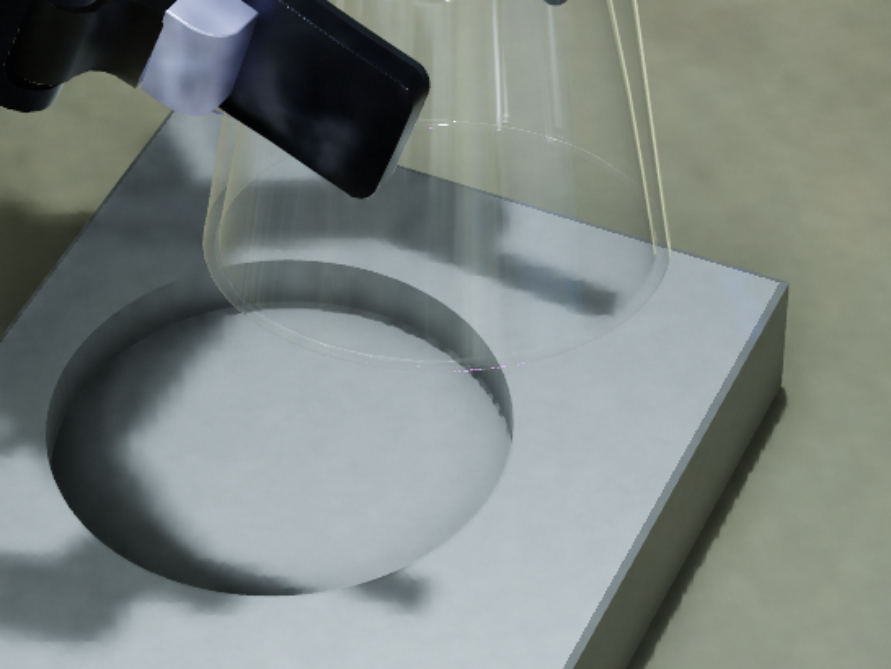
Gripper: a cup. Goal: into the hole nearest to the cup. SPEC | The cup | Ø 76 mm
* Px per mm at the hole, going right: 6.0
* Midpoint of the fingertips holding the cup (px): (534, 71)
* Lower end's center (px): (437, 242)
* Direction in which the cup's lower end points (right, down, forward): [-0.02, 0.82, 0.57]

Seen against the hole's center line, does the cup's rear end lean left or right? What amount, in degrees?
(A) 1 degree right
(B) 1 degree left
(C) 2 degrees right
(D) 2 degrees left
C

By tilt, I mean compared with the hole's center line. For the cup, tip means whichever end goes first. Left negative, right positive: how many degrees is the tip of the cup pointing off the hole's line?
-2°
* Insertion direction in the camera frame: [-0.01, 0.70, 0.71]
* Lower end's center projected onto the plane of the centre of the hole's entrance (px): (439, 390)
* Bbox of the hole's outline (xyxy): [45, 260, 512, 595]
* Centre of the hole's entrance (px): (280, 421)
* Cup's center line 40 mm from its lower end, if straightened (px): (434, 55)

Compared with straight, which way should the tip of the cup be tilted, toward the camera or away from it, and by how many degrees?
Away from the camera, 11°

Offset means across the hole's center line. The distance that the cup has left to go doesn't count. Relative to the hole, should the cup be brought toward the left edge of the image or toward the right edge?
It should be brought toward the left edge.
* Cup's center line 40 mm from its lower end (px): (439, 27)

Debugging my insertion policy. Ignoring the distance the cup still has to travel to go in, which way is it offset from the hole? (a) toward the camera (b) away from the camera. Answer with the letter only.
b

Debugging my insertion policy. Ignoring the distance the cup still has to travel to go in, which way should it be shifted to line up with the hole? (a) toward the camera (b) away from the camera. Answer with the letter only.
a
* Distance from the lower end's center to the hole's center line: 28 mm
